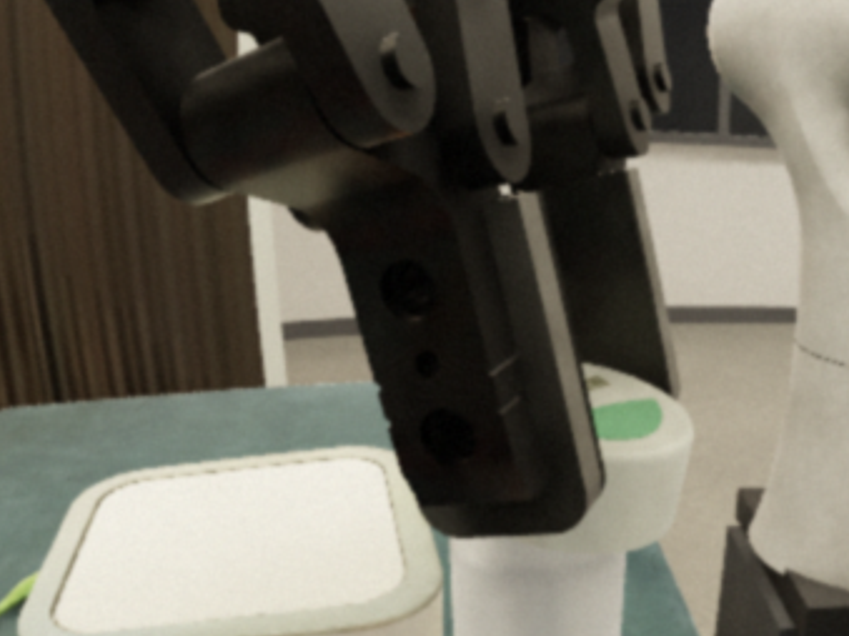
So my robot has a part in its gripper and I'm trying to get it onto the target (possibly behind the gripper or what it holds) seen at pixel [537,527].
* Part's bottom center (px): (562,492)
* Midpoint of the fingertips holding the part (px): (559,418)
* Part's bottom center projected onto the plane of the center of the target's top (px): (561,519)

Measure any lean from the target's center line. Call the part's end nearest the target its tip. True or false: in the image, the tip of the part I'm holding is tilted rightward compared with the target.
False

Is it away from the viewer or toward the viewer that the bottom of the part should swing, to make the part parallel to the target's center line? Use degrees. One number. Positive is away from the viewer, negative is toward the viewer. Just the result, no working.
-4

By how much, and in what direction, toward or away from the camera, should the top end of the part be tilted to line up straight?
4° away from the camera

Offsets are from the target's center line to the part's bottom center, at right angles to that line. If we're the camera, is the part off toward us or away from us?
away from us

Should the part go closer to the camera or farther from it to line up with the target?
Closer
